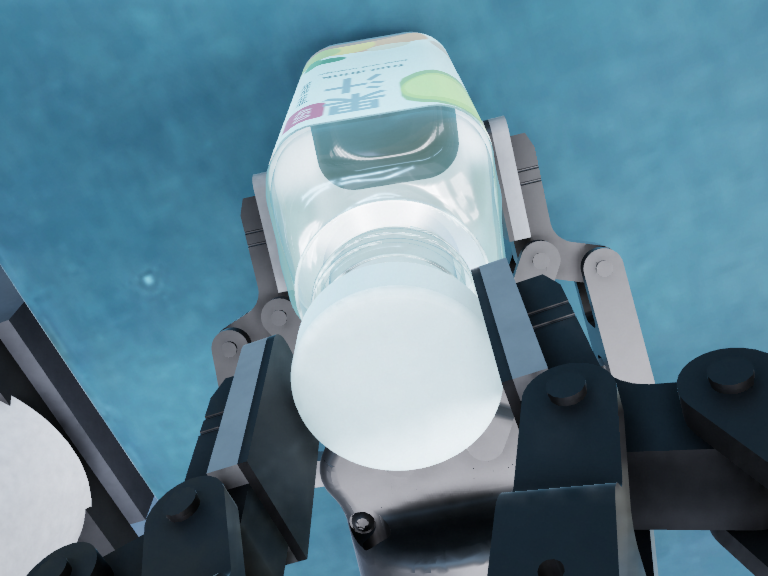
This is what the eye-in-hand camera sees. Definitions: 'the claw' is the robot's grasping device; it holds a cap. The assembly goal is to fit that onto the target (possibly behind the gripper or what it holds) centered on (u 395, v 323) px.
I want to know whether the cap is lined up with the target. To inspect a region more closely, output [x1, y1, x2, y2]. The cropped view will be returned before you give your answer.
[200, 170, 510, 480]
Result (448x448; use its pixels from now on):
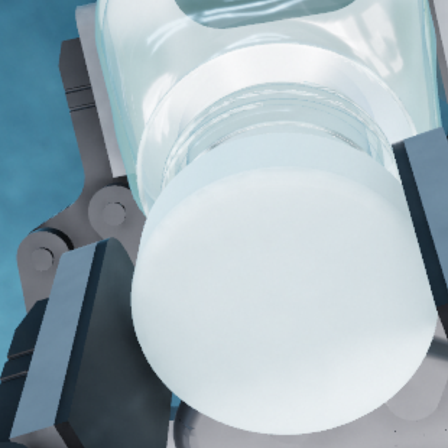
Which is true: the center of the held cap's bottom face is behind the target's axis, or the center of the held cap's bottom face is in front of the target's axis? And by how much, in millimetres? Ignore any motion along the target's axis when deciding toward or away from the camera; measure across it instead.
0 mm
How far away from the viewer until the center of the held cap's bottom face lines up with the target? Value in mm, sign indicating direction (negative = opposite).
0
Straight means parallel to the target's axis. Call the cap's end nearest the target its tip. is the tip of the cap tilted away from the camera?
yes
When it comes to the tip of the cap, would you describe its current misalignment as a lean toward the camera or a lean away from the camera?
Away
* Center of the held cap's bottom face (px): (284, 267)
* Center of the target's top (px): (282, 222)
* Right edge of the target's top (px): (396, 216)
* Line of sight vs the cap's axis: 29°
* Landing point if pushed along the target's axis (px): (282, 223)
